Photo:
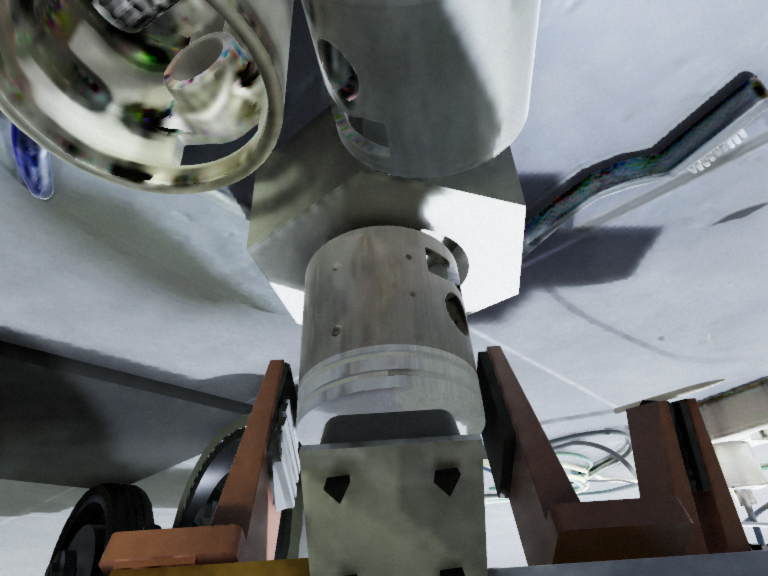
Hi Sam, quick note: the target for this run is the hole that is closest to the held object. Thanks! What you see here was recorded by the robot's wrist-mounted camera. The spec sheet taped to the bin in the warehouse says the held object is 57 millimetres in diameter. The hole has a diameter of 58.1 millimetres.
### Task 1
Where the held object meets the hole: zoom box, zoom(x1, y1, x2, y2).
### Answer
zoom(230, 140, 560, 470)
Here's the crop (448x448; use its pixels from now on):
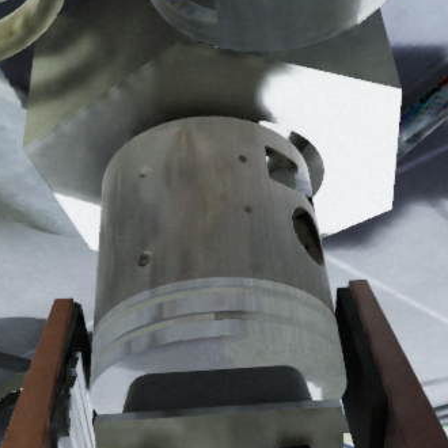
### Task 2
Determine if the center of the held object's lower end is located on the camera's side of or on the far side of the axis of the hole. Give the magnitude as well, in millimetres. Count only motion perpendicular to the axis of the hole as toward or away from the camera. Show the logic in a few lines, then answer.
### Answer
Leading end at (206, 190), hole at (223, 183)
Gap along the axis ≈ 5.9 mm
Pushed straight in, it lands at (205, 172)
Its miss has a component of 11.4 px towards the camera
Scale that way ≈ 2.0 px/mm
Offset = 11.4 / 2.0 = 5.7 mm
Answer: 5.7 mm to the camera's side
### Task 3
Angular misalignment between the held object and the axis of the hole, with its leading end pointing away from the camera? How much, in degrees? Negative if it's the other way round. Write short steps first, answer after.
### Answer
If it were straight, the held object would be seen about 56° from end-on
It's seen about 50° from end-on
Its tail end leans 56 - 50 = 6° towards the camera, so its leading end points away from the camera
Answer: 6
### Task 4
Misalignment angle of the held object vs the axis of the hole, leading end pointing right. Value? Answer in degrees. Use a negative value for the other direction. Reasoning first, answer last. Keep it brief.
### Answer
Leading end at (206, 190)
50 mm back along its center line: (216, 355)
If it were straight, that would be at (216, 364)
The difference has a component of 0.9 px right
At about 4.26 px/mm, that's 0.9 / 4.26 = 0.2 mm
Its tail end leans asin(0.2 / 50) = 0° that way
Answer: 0
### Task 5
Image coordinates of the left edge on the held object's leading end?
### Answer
(103, 197)
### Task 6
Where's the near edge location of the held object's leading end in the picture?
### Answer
(199, 115)
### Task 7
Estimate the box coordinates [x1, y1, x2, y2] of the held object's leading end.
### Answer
[102, 115, 308, 249]
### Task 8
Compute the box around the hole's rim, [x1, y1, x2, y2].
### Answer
[122, 118, 324, 233]
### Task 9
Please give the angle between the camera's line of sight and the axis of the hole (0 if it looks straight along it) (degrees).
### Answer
56
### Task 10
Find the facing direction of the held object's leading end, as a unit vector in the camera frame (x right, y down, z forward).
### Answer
[-0.05, -0.78, 0.63]
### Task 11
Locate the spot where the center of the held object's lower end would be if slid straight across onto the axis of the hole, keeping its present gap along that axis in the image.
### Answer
(224, 200)
